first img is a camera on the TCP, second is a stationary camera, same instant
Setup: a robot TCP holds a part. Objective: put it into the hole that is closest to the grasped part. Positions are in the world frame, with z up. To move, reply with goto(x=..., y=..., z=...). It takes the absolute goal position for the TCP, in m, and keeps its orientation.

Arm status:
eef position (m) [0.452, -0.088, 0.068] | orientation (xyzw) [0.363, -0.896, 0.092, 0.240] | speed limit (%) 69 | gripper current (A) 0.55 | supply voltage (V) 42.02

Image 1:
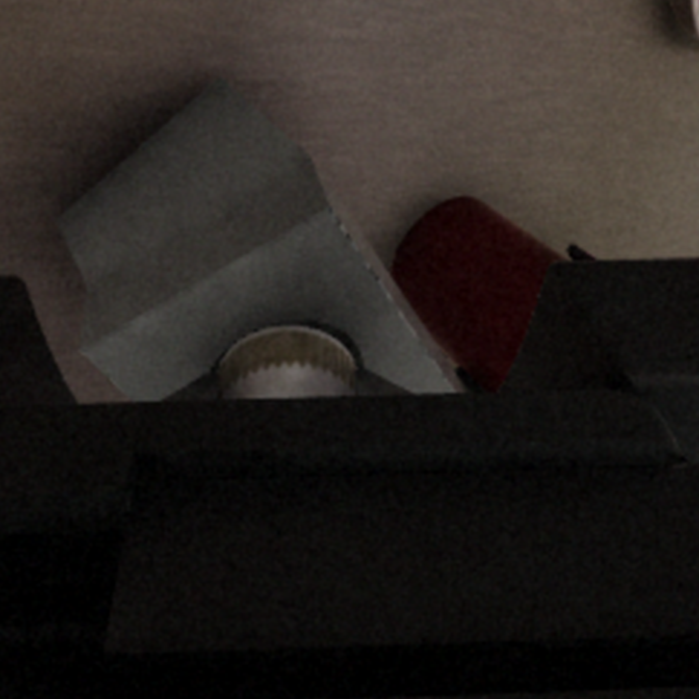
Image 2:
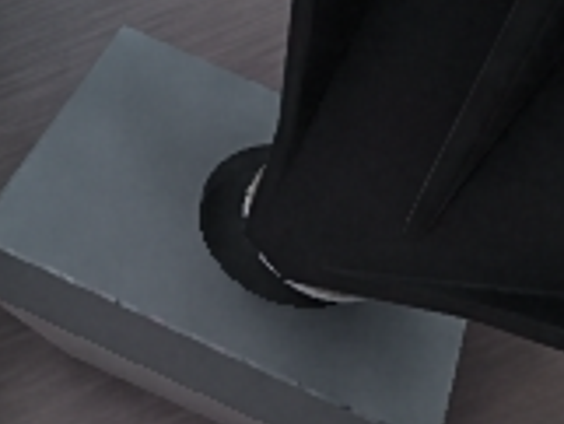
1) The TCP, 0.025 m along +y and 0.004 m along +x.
goto(x=0.456, y=-0.063, z=0.068)
